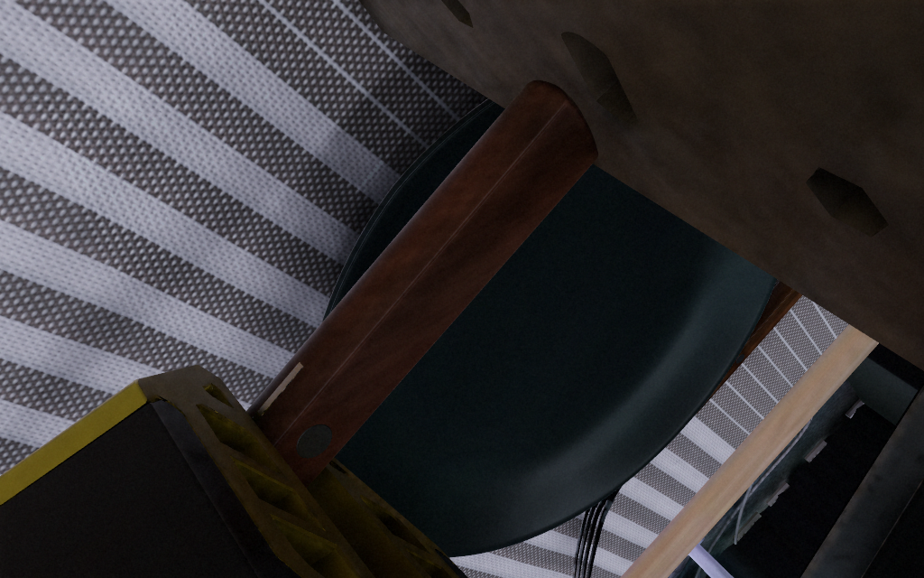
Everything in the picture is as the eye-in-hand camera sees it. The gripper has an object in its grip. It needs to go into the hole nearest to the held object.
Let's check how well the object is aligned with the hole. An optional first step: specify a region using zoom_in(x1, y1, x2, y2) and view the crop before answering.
zoom_in(280, 0, 700, 420)
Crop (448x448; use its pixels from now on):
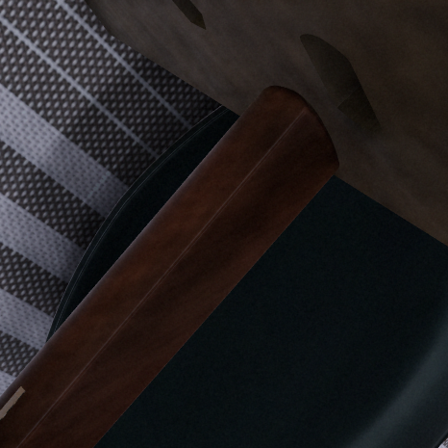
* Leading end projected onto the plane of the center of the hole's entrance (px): (330, 98)

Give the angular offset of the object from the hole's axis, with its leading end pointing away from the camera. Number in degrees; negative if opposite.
6

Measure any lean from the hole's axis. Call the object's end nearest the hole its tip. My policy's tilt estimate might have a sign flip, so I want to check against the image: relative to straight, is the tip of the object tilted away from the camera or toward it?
The tip is tilted away from the camera.

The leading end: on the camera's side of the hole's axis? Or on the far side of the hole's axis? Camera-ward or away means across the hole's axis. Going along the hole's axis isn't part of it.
Far side
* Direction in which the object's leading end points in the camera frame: [0.64, -0.76, 0.11]
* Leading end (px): (312, 117)
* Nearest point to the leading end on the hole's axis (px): (321, 103)
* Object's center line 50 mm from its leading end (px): (84, 381)

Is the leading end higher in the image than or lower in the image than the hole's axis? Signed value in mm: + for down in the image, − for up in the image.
0.3

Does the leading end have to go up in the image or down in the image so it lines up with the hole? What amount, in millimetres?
Up, 0.3 mm

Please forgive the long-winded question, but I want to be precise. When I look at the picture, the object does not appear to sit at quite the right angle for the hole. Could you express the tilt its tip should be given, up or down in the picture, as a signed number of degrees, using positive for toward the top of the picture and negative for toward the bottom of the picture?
-4°
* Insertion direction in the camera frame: [0.71, -0.70, 0.02]
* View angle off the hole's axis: 72°
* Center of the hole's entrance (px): (341, 84)
